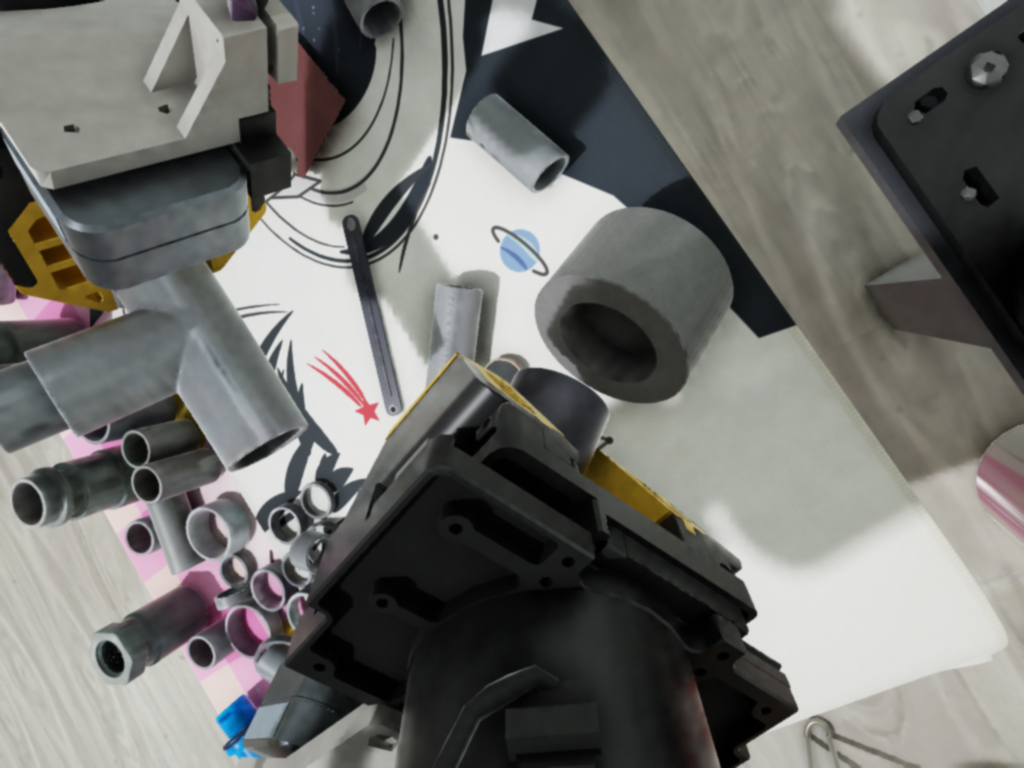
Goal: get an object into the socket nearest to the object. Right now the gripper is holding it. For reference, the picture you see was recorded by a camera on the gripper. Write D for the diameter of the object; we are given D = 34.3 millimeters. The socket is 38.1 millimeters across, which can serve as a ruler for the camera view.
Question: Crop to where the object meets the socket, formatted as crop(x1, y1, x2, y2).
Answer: crop(490, 220, 750, 480)
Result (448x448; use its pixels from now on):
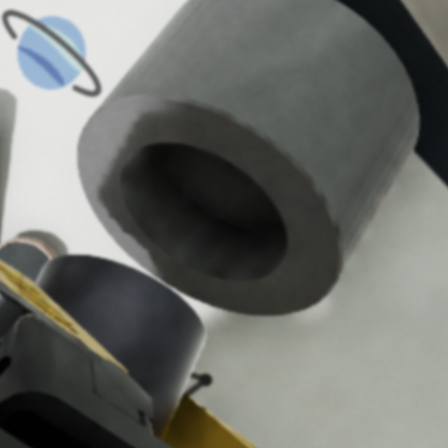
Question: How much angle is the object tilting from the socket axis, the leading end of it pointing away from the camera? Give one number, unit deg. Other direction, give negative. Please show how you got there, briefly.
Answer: Leading end at [123, 305]
10 mm back along its center line: [102, 348]
If it were straight, that would be at [96, 342]
The difference has a component of 2.2 px away from the camera
At about 2.44 px/mm, that's 2.2 / 2.44 = 0.9 mm
Its rear end leans asin(0.9 / 10) = 5° that way, so its leading end points towards the camera
So: -5
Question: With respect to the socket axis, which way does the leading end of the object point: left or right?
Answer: Left
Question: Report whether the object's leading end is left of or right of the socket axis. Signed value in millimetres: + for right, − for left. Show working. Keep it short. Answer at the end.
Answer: Leading end at [123, 305], socket at [201, 214]
Gap along the axis ≈ 28.4 mm
Pushed straight in, it lands at [191, 208]
Its miss has a component of 11.6 px left
Scale that way ≈ 4.87 px/mm
Offset = 11.6 / 4.87 = 2.4 mm
So: -2.4
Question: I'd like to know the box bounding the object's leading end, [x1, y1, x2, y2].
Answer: [43, 252, 206, 353]
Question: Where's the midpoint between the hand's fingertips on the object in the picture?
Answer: [72, 358]
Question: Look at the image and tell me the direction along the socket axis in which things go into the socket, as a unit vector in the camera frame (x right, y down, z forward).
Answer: [0.54, -0.70, 0.47]
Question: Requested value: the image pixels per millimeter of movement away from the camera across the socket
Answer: 2.9
